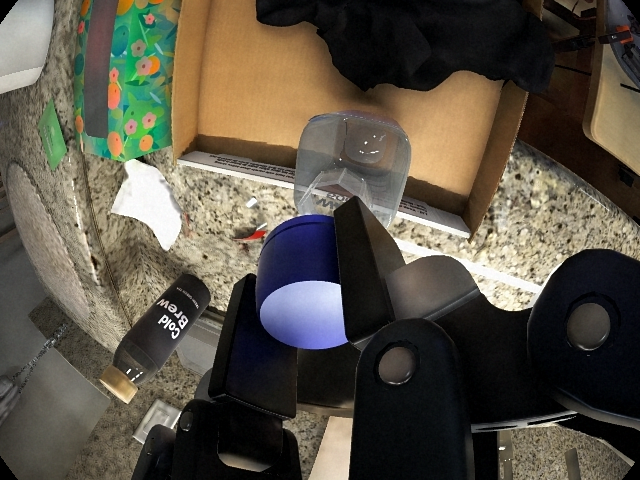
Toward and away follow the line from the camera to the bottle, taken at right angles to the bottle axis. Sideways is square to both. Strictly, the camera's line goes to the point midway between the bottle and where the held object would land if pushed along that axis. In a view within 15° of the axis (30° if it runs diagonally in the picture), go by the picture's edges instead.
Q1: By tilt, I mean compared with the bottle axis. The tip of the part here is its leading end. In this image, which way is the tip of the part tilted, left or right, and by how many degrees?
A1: Left, 14.0 degrees

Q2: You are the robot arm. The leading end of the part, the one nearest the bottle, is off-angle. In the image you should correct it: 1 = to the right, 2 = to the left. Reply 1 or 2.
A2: 1

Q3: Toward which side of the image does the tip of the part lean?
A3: Left

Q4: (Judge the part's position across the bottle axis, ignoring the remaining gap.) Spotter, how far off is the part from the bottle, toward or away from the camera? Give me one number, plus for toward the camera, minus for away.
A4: -3.5 mm

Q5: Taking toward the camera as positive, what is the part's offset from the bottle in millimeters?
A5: -3.5 mm

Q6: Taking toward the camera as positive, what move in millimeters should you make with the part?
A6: 3.5 mm
